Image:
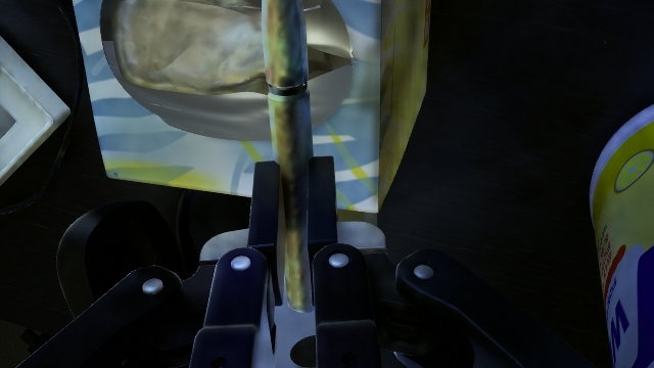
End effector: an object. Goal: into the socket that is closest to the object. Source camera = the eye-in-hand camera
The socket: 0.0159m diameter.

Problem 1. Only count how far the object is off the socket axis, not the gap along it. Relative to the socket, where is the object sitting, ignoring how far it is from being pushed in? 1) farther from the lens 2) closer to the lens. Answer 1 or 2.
1

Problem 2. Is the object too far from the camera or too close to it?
Too far from the camera, by 2.7 mm.

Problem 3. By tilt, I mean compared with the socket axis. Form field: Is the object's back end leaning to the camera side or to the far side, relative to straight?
The back end leans 7° to the camera side.

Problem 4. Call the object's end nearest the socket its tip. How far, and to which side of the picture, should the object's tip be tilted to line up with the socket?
6° to the right

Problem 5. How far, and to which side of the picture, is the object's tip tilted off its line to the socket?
6° to the left

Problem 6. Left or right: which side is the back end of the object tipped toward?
Right
